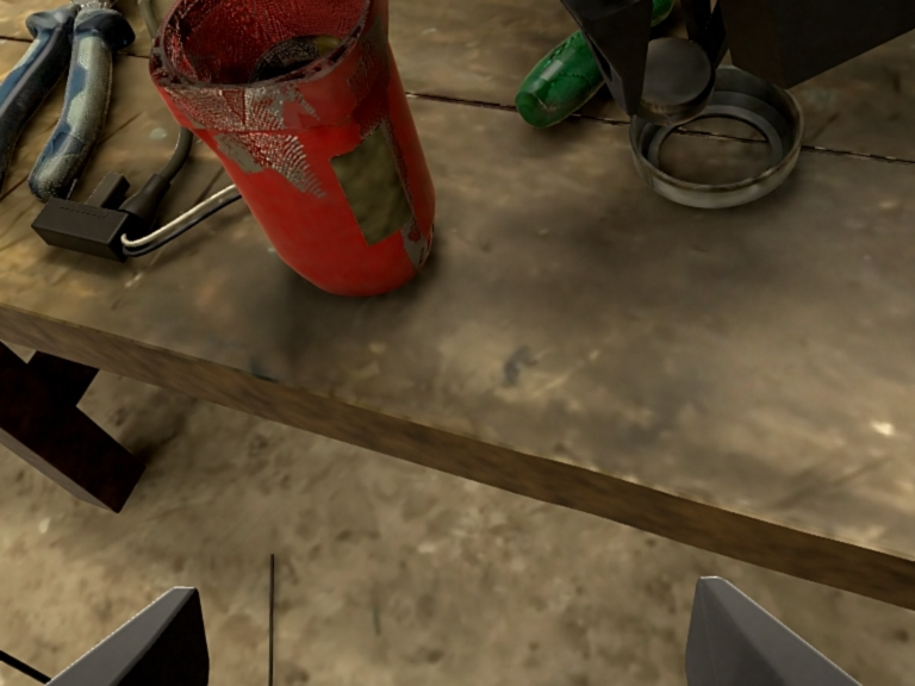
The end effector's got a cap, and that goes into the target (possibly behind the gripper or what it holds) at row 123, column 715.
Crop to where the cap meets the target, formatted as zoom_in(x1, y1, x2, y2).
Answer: zoom_in(460, 0, 900, 440)
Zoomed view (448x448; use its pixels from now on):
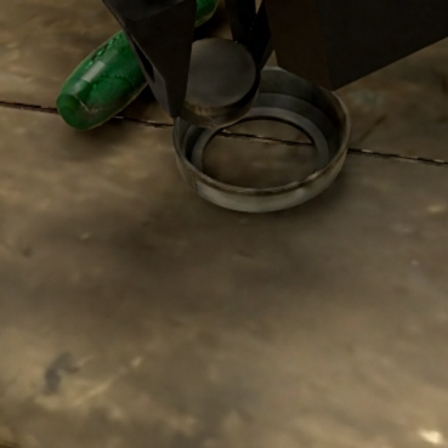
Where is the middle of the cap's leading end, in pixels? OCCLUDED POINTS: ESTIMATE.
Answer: x=212, y=91
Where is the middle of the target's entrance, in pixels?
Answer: x=260, y=125
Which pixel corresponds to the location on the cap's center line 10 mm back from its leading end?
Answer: x=213, y=74
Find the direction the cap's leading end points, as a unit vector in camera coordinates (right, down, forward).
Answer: [0.15, 0.33, 0.93]
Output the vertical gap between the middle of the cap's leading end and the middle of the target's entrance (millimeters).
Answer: 12.8 mm
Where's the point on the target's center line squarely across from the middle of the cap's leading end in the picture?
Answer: x=261, y=99
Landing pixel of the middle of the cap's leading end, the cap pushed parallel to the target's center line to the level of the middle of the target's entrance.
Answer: x=212, y=117
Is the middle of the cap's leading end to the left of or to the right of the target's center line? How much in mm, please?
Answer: Left, 17.0 mm
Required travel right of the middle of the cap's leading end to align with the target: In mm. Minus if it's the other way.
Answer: 17.0
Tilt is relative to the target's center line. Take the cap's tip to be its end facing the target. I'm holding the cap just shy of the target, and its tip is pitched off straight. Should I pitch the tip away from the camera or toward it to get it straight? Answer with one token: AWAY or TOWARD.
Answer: TOWARD
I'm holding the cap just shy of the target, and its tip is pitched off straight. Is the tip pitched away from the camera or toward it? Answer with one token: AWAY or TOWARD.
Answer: AWAY
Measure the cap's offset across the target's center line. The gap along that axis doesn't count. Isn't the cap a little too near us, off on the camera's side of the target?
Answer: No
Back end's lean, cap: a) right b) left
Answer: a
